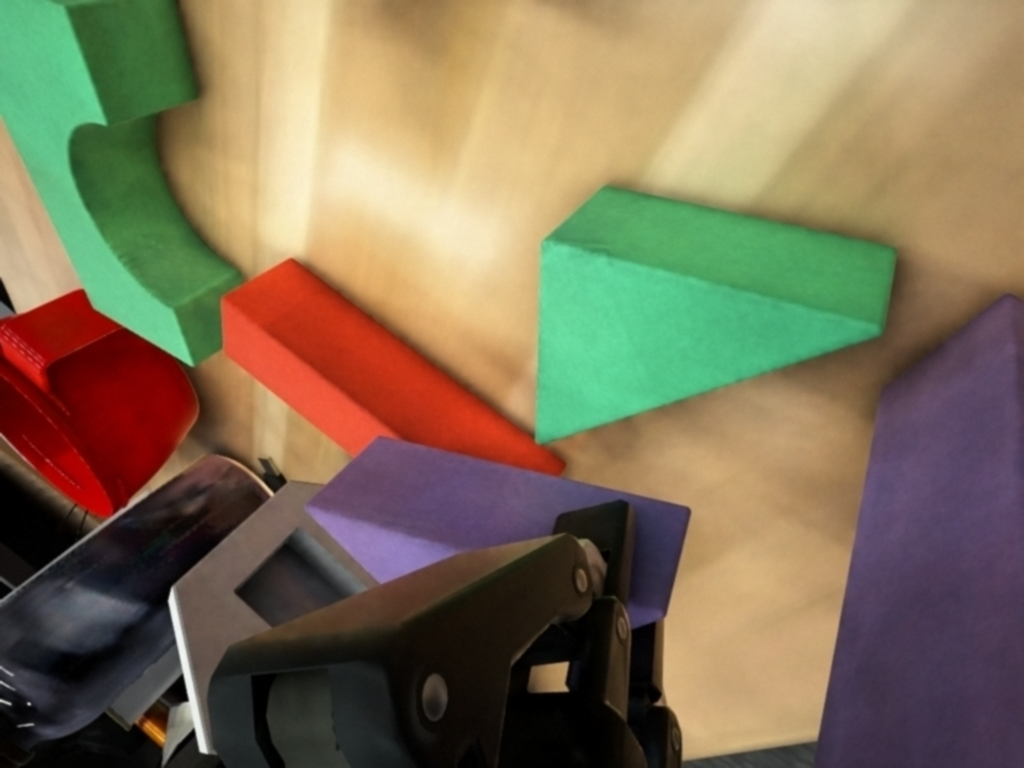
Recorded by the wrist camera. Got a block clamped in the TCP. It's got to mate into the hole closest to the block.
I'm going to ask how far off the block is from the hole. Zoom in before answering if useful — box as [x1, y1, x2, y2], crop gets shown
[220, 238, 750, 768]
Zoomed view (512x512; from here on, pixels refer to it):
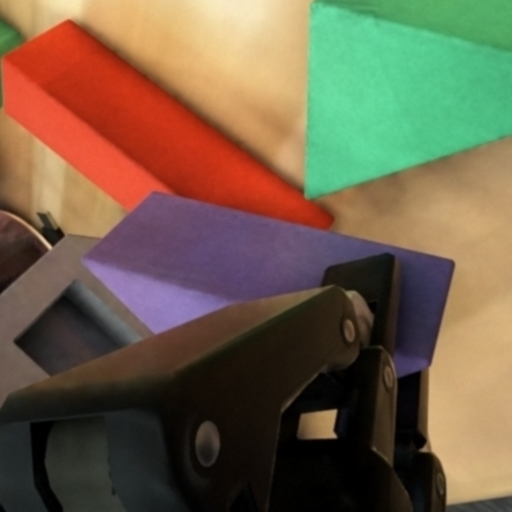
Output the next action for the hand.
Swing the block's tail end 9 deg left and 7 deg toward the bottom of the picture, pivoting on its leading end. Move the block 3.5 mm left and 3.0 mm toward the bottom of the picture. Then slide it straight in.
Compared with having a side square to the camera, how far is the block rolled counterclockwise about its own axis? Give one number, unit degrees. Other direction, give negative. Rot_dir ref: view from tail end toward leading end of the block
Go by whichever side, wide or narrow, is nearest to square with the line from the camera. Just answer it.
+18
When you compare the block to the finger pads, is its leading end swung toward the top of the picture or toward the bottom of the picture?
down
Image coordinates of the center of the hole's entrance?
[104, 362]
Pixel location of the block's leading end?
[197, 303]
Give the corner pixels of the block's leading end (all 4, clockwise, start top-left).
[77, 260], [151, 192], [295, 338], [249, 429]
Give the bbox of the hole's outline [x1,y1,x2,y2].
[11, 277, 188, 454]
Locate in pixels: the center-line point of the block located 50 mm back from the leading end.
[290, 243]
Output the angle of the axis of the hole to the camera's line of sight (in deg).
15 deg
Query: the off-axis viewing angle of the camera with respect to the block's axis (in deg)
37 deg
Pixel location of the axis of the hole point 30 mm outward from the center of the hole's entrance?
[122, 351]
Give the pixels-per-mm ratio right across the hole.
2.1
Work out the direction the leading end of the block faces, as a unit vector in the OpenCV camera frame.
[-0.61, 0.51, 0.61]
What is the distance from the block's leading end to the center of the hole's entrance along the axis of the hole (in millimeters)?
108.4 mm
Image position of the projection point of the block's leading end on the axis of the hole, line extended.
[186, 311]
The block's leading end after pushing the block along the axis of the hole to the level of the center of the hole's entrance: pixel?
[113, 356]
